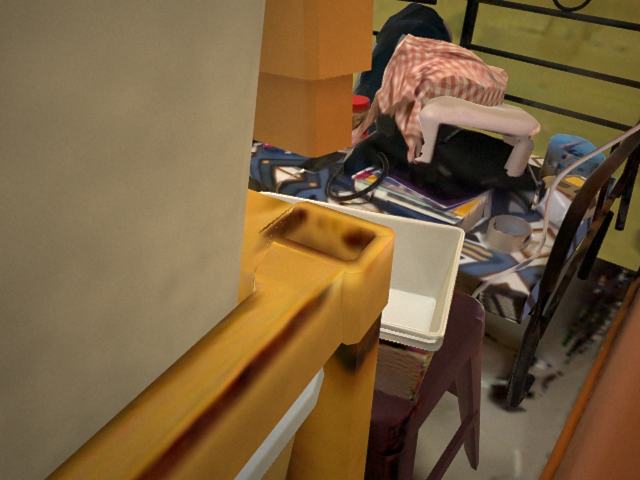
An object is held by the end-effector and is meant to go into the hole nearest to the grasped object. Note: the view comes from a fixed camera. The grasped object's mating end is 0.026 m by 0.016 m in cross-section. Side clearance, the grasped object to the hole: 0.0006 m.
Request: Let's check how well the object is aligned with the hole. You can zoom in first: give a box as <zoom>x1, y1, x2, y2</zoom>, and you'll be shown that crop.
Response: <zoom>150, 0, 470, 320</zoom>
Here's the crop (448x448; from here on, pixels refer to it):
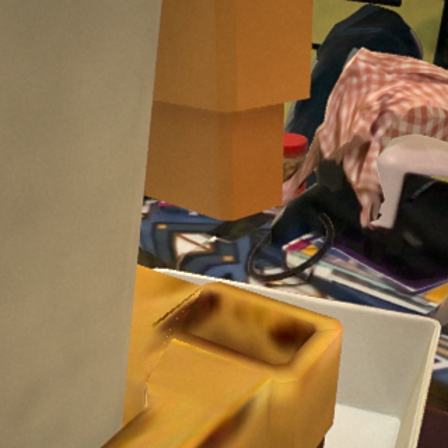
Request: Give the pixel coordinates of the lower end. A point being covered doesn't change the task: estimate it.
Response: (211, 198)
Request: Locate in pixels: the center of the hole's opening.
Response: (247, 327)
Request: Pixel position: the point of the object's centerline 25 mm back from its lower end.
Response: (207, 62)
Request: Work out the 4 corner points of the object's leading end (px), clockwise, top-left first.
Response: (139, 193), (199, 178), (287, 203), (227, 222)
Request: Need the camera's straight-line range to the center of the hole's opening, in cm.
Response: 14.7 cm
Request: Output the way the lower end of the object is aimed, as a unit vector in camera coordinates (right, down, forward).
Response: [0.01, 0.88, 0.47]
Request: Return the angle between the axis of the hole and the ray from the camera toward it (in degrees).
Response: 55 deg
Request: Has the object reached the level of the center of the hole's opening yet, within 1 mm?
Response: no
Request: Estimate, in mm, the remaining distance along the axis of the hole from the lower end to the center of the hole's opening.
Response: 28.3 mm
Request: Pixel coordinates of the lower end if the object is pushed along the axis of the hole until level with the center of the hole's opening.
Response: (214, 317)
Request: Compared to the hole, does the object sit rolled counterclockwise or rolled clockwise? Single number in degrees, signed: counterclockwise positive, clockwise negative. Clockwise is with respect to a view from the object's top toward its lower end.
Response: -14
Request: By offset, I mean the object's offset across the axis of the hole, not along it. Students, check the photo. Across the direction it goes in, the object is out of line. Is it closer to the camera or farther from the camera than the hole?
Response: Farther
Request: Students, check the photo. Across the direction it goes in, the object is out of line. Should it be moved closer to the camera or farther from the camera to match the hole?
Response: Closer
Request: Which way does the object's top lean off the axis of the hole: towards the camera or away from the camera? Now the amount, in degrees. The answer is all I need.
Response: away, 7 deg
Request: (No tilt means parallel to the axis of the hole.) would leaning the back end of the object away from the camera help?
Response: no
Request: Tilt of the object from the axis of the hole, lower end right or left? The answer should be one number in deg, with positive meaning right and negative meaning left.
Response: 0
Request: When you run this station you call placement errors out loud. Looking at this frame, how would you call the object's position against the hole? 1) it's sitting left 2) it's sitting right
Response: 1
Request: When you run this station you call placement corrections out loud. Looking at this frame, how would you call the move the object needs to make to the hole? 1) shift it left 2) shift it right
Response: 2
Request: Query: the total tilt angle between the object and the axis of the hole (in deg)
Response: 7 deg
